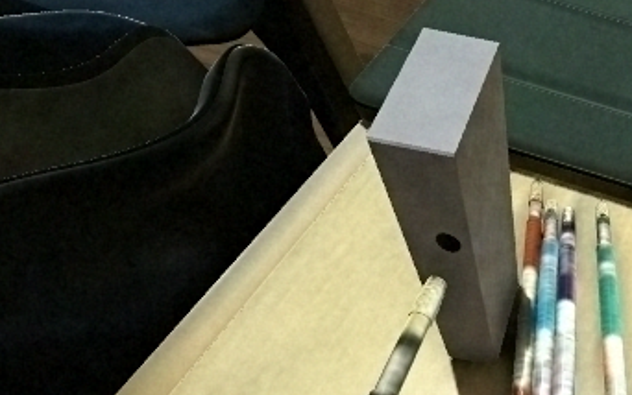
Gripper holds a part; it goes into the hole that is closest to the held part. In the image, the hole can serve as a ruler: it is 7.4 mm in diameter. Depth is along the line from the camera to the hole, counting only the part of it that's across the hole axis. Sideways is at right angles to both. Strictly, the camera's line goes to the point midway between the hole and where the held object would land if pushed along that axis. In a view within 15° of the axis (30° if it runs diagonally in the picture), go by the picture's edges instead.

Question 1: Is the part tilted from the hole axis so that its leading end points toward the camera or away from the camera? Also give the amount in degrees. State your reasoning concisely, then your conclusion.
Leading end at x=438, y=281
30 mm back along its center line: x=401, y=361
If it were straight, that would be at x=406, y=368
The difference has a component of 4.6 px toward the camera
At about 1.49 px/mm, that's 4.6 / 1.49 = 3.1 mm
Its rear end leans asin(3.1 / 30) = 6° that way, so its leading end points away from the camera
Answer: 6° away
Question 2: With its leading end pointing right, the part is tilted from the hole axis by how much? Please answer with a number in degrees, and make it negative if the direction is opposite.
+4
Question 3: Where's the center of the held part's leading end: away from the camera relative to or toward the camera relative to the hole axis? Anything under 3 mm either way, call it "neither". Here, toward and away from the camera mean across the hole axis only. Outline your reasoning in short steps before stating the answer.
Leading end at x=438, y=281, hole at x=448, y=242
Gap along the axis ≈ 7.3 mm
Pushed straight in, it lands at x=444, y=262
Its miss has a component of 19.7 px away from the camera
Scale that way ≈ 2.08 px/mm
Offset = 19.7 / 2.08 = 9.5 mm
Answer: away
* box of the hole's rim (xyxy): [435, 232, 461, 252]
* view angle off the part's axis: 50°
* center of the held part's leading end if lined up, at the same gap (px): x=441, y=262
